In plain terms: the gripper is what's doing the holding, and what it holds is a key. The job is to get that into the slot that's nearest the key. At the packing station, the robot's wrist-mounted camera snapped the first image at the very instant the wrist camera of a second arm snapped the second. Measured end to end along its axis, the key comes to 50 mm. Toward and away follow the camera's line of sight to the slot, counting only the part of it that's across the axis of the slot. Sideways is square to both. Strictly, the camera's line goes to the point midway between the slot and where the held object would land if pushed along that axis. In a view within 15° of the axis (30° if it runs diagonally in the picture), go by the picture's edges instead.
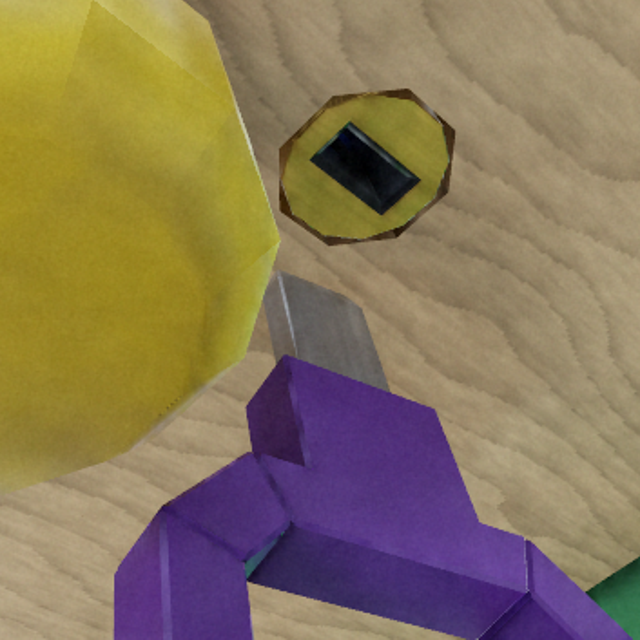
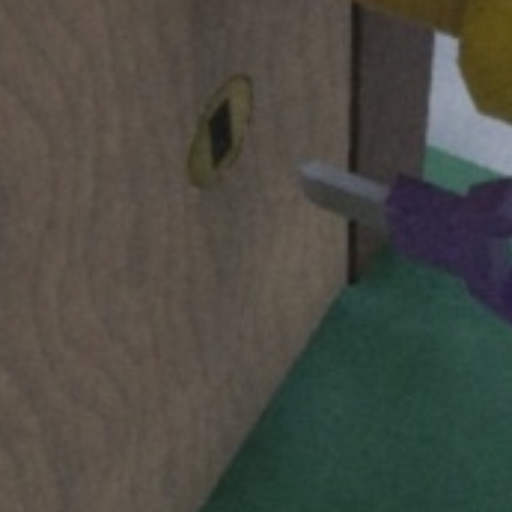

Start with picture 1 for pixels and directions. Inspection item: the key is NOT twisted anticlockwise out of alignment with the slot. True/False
False

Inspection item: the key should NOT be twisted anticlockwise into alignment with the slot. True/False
True

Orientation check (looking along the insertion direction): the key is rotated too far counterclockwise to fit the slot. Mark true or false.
True

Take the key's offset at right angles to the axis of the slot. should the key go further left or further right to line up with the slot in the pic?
further right

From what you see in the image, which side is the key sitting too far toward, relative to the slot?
The left

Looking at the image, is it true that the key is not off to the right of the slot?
Yes

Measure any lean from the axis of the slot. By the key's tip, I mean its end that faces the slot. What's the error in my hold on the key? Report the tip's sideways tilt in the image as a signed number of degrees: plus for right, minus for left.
2°

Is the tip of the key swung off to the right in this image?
Yes.

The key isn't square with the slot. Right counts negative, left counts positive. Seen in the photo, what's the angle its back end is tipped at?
2°

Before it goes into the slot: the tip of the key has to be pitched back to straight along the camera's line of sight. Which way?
Toward the lens
